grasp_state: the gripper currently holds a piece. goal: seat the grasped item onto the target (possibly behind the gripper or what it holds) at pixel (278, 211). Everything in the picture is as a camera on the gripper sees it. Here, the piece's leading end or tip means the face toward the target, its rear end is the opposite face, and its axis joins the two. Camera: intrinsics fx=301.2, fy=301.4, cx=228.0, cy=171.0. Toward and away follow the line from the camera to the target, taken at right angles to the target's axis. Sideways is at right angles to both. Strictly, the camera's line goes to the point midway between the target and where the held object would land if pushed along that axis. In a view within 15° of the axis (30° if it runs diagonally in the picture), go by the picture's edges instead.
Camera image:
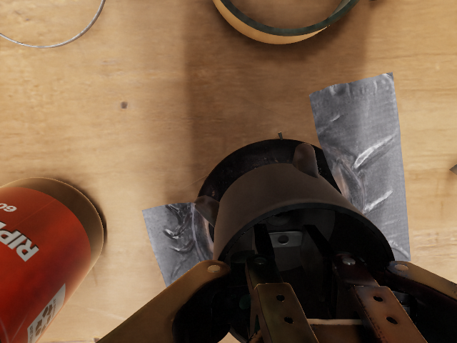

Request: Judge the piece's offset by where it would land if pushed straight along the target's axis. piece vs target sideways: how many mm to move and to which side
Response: 3.6 mm, right
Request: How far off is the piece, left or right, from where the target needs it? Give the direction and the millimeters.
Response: 3.6 mm left
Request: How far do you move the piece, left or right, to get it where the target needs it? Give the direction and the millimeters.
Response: 3.6 mm right
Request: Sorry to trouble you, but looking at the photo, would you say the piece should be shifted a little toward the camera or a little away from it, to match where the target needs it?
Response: toward
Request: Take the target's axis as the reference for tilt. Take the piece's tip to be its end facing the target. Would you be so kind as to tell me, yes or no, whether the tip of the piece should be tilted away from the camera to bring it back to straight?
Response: Yes
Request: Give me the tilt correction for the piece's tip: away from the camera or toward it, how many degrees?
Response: Away from the camera, 5°
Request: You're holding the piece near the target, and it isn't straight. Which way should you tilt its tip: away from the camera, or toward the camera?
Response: away
